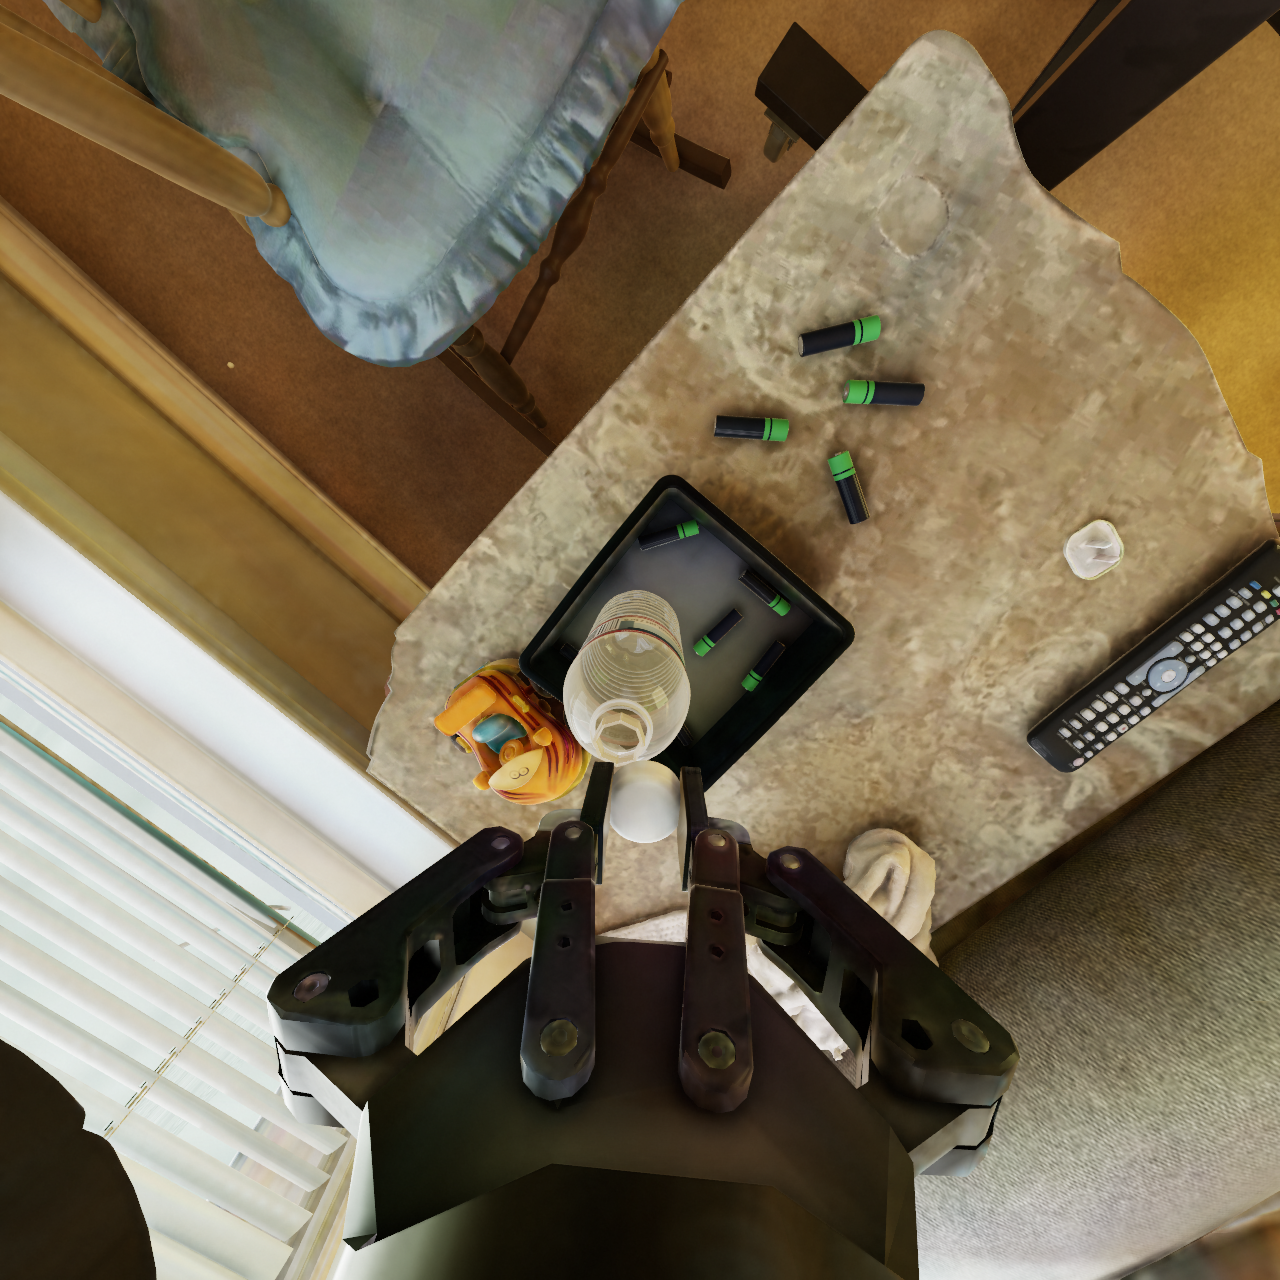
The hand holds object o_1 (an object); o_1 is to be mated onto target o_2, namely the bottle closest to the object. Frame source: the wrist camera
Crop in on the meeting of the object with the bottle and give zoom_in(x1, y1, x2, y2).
zoom_in(530, 690, 740, 900)
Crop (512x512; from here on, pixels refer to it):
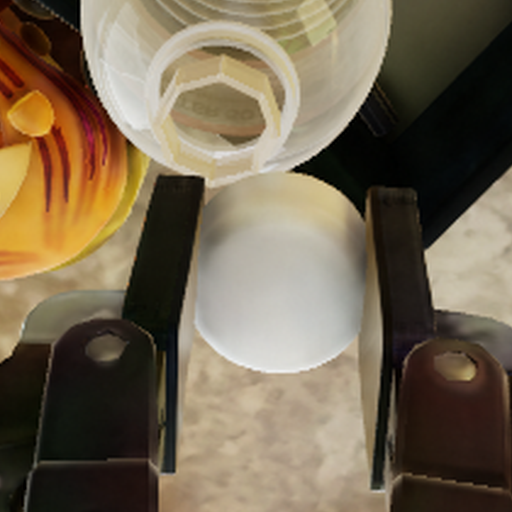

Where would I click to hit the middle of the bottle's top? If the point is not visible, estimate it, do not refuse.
(216, 131)

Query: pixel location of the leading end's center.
(279, 253)

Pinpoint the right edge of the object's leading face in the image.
(371, 263)

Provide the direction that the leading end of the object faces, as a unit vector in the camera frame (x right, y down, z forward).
[0.03, -0.25, 0.97]

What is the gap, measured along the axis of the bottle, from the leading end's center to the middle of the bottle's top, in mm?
31 mm

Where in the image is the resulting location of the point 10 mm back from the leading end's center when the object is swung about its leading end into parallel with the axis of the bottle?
(277, 294)

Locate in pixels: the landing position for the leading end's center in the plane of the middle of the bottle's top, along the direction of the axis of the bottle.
(285, 151)

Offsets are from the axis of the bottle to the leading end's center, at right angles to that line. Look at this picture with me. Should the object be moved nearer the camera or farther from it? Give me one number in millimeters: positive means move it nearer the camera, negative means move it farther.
+2 mm

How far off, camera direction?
2 mm too far from the camera.

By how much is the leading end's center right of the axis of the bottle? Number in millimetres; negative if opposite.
12

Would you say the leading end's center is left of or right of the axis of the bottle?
Right

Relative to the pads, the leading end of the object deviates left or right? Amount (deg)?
0 degrees

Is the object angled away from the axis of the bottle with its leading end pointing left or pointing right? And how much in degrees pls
0 degrees
